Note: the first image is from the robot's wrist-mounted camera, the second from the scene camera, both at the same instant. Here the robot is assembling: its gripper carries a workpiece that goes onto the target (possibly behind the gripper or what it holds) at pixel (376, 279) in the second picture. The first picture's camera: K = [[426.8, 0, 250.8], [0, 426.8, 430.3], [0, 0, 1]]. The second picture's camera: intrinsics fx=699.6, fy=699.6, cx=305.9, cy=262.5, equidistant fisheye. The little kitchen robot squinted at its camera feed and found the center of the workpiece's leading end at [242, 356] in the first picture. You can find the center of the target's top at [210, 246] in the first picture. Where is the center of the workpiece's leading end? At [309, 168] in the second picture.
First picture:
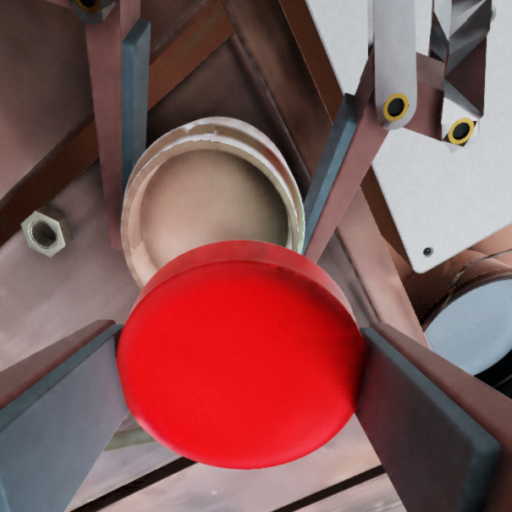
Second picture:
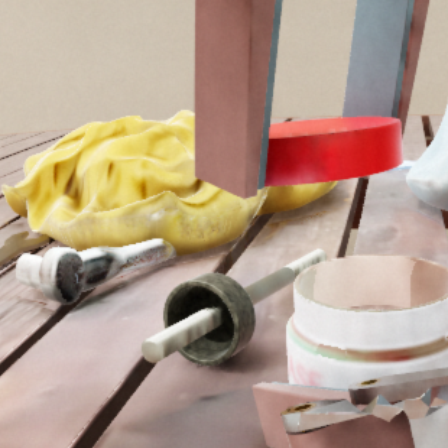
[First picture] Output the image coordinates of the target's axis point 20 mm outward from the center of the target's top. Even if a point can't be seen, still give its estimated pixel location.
[204, 268]

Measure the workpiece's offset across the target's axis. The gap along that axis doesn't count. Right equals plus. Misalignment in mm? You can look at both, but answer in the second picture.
-19 mm

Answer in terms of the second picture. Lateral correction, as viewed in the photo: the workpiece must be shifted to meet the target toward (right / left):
Right

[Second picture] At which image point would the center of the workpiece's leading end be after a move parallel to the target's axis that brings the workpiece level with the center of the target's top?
[314, 278]

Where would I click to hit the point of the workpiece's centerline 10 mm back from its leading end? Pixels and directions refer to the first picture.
[241, 380]

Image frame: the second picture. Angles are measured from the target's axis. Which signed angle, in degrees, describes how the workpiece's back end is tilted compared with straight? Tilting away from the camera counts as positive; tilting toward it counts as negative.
+3°

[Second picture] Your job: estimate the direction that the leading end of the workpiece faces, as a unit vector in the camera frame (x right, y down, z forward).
[0.09, 0.96, 0.27]

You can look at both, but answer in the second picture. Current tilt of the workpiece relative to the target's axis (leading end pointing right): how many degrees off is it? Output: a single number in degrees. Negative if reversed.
3

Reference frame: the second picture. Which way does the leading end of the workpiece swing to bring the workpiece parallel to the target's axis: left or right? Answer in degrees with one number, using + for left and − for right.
3

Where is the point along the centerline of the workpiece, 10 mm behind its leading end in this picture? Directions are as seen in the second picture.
[306, 135]

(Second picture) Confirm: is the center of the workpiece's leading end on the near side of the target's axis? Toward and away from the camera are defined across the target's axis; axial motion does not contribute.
no

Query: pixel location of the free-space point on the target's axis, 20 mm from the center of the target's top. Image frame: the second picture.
[375, 216]

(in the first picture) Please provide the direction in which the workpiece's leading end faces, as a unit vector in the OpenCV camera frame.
[0.01, -0.67, 0.74]

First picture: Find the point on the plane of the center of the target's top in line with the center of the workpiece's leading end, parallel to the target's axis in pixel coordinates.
[244, 303]

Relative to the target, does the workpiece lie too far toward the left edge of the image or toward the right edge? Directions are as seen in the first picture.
It lies too far toward the right edge.

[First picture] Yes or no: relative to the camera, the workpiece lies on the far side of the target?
Yes

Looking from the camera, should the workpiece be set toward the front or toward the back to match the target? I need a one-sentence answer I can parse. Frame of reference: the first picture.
It should be set toward the front.

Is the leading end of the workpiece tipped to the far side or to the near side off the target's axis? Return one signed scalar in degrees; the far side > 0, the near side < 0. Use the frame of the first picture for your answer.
-4

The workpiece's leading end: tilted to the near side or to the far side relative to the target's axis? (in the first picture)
near side
